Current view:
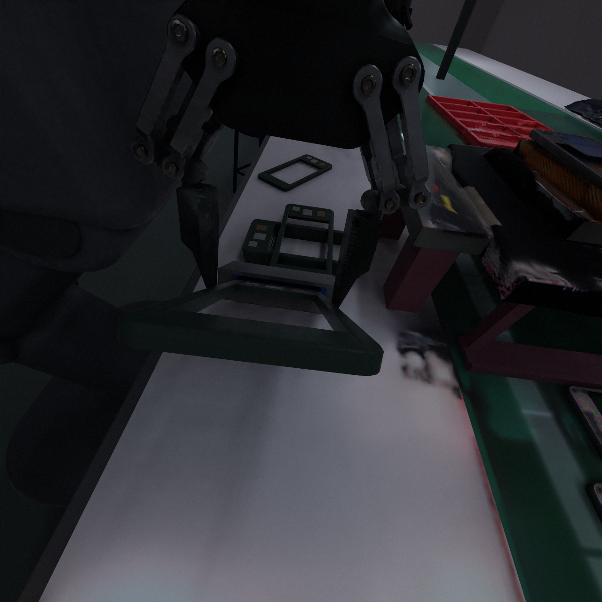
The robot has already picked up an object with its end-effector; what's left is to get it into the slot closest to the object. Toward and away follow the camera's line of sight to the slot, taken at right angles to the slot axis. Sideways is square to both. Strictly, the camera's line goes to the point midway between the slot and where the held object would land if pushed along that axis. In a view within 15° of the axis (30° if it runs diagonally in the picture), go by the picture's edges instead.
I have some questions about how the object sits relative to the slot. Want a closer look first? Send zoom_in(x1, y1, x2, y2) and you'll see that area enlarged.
zoom_in(100, 200, 450, 550)
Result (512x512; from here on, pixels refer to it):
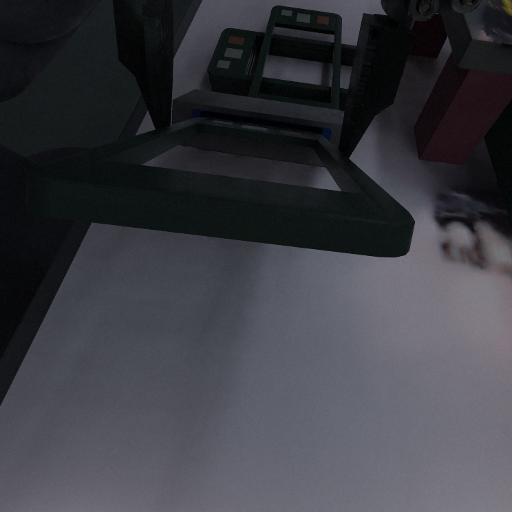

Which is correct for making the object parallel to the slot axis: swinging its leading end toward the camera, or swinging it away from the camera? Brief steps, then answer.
Leading end at (259, 130)
50 mm back along its center line: (255, 140)
If it were straight, that would be at (247, 155)
The difference has a component of 16.5 px toward the camera
At about 1.94 px/mm, that's 16.5 / 1.94 = 8.5 mm
Its tail end leans asin(8.5 / 50) = 10° that way, so its leading end points away from the camera
Answer: toward

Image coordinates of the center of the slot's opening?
(261, 125)

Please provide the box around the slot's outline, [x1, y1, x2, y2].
[199, 110, 323, 140]

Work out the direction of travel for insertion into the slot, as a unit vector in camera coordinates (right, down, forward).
[0.04, -0.29, 0.96]

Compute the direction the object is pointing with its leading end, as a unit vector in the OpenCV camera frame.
[-0.05, -0.14, 0.99]

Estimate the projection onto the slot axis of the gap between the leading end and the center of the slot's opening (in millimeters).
5.5 mm

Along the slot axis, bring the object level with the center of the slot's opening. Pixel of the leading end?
(261, 128)
